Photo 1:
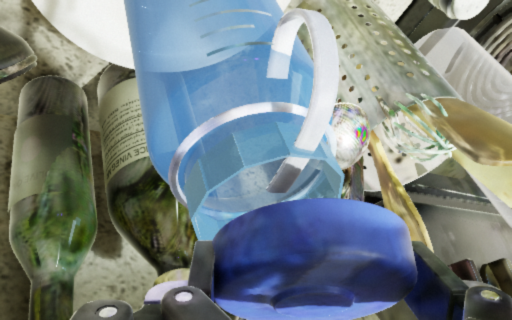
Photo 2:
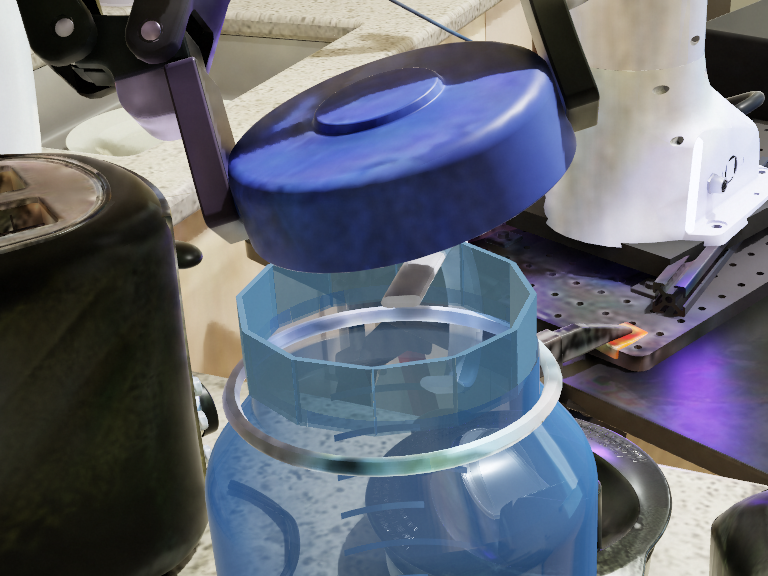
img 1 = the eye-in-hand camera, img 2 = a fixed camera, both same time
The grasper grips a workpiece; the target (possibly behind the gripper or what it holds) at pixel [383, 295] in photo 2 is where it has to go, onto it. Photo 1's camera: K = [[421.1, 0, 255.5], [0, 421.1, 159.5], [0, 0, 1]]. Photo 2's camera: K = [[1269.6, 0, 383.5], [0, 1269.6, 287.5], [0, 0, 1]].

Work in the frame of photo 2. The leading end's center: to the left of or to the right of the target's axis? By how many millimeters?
Right, 7.5 mm
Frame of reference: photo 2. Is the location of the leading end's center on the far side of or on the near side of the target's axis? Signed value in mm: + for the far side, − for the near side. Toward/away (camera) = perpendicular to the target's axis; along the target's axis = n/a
5.9
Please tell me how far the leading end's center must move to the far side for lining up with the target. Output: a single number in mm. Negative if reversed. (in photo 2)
-5.9
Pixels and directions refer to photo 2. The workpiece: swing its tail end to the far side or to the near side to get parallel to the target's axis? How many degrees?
Far side, 4°
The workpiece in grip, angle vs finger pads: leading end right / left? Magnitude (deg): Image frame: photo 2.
0°
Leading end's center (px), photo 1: [309, 244]
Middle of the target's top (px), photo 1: [270, 208]
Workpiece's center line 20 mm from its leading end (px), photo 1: [314, 297]
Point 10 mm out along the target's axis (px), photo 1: [277, 228]
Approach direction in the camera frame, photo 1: [-0.29, -0.74, 0.61]
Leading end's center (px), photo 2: [412, 188]
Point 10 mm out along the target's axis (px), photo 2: [381, 254]
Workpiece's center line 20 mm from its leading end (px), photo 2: [384, 106]
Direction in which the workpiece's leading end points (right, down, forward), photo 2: [0.31, 0.82, 0.48]
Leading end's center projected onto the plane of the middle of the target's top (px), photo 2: [416, 282]
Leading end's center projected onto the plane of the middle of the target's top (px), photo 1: [289, 197]
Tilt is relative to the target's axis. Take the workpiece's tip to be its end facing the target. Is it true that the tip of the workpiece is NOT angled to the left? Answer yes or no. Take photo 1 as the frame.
yes
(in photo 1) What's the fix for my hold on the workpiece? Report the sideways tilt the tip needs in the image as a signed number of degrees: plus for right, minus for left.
-16°
